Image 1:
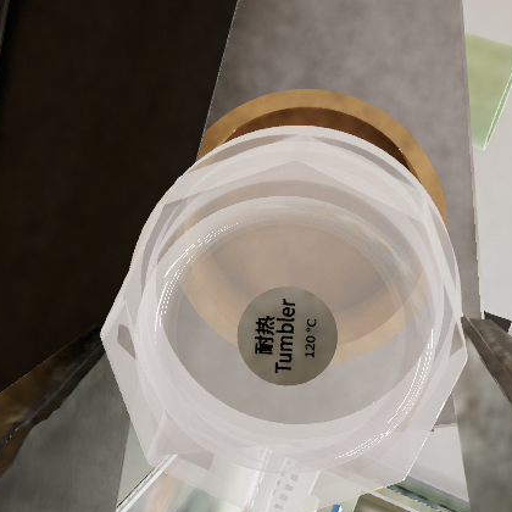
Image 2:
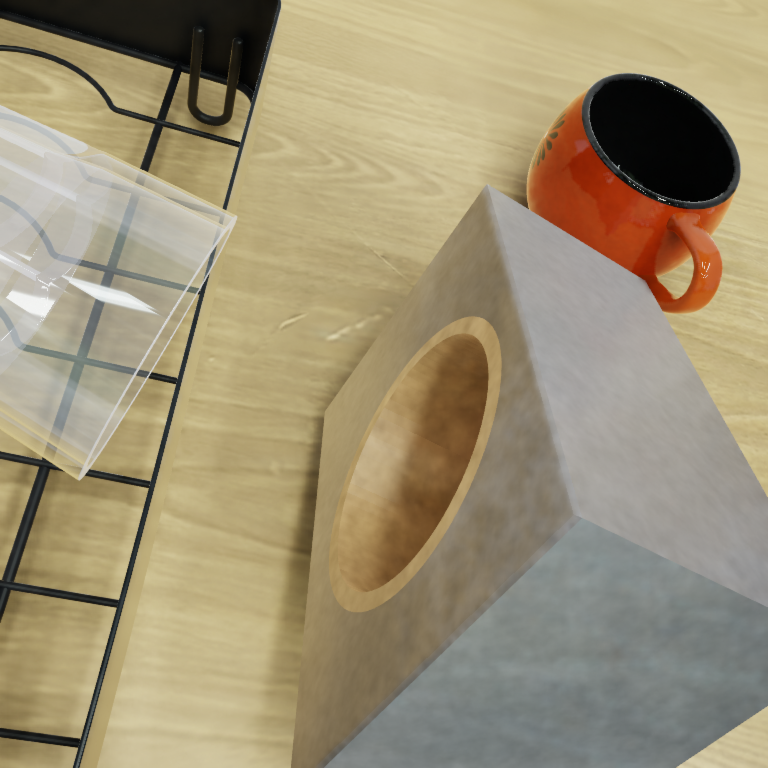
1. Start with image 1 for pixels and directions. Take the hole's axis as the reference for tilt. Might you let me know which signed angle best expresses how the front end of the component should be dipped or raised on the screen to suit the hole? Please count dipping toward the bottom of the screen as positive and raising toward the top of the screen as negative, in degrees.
-7°
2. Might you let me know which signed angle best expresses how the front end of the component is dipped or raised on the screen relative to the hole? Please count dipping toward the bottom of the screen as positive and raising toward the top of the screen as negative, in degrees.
+7°
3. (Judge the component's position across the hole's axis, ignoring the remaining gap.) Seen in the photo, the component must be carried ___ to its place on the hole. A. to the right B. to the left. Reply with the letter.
A
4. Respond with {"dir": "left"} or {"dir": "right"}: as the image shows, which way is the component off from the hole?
{"dir": "left"}
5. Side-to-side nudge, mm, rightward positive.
0.7 mm
